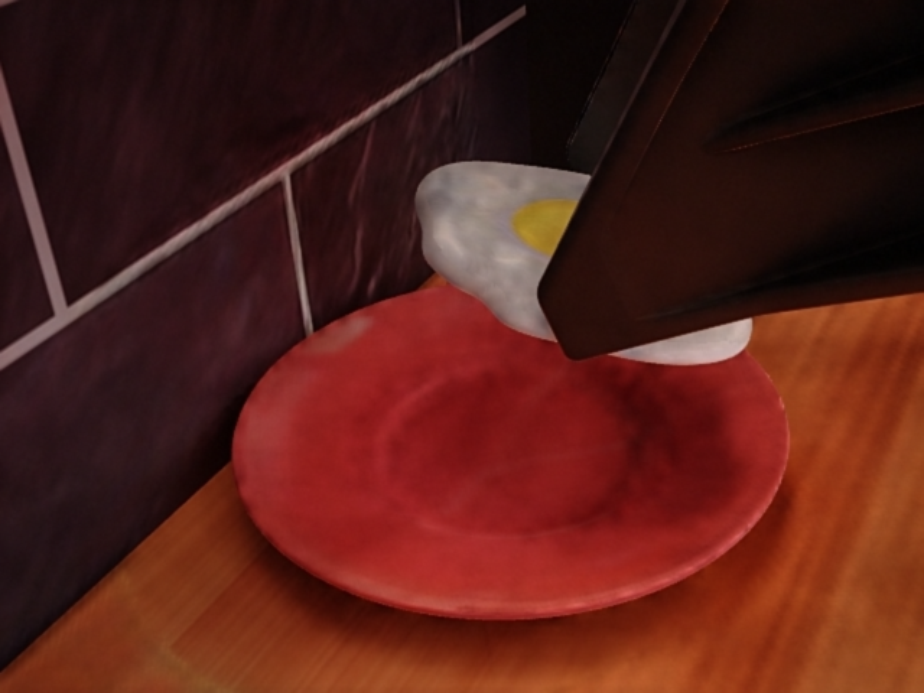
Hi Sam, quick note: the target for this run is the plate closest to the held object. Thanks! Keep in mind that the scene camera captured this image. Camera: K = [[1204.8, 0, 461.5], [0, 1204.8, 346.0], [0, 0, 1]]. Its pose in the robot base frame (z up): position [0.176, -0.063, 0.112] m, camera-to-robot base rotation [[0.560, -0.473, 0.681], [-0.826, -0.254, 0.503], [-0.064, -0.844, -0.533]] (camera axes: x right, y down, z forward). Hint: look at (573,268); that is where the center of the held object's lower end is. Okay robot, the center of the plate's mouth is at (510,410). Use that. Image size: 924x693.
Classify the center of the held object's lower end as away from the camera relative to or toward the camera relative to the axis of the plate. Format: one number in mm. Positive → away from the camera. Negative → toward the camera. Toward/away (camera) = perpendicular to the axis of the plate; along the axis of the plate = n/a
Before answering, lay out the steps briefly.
Lower end at (573,268), plate at (510,410)
Gap along the axis ≈ 28.4 mm
Pushed straight in, it lands at (576,413)
Its miss has a component of 4.7 px toward the camera
Scale that way ≈ 3.35 px/mm
Offset = 4.7 / 3.35 = 1.4 mm
Answer: -1.4

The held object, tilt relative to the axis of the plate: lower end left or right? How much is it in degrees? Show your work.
Lower end at (573,268)
10 mm back along its center line: (591,213)
If it were straight, that would be at (572,212)
The difference has a component of 18.4 px right
At about 6.44 px/mm, that's 18.4 / 6.44 = 2.9 mm
Its upper end leans asin(2.9 / 10) = 17° that way, so its lower end points left
Answer: Left, 17 degrees

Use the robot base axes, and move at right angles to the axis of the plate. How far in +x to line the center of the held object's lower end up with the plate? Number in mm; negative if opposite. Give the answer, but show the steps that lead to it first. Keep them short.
Move right ≈ -11.3 mm, along [0.53, -0.85, 0.00]
Move away from the camera ≈ 1.4 mm, along [0.85, 0.53, 0.00]
x: -11.3 × 0.53 + 1.4 × 0.85 = -4.8 mm
Answer: -4.8

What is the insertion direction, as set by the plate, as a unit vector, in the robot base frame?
[0.00, 0.00, -1.00]

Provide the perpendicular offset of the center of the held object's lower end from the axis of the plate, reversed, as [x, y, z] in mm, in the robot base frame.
[-4.8, 10.3, 0.0]

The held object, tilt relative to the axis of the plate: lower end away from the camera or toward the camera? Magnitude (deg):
Toward, 1 degree

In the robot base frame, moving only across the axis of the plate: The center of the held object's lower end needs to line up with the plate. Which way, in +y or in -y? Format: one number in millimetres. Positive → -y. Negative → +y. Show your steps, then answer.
Move right ≈ -11.3 mm, along [0.53, -0.85, 0.00]
Move away from the camera ≈ 1.4 mm, along [0.85, 0.53, 0.00]
y: -11.3 × -0.85 + 1.4 × 0.53 = 10.3 mm
Answer: -10.3

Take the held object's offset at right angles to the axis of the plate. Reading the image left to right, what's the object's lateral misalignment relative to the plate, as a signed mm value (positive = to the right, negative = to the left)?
+11.3 mm

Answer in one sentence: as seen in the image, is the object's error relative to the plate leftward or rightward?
Its error is rightward.

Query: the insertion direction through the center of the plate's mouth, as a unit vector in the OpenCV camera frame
[0.06, 0.84, 0.53]
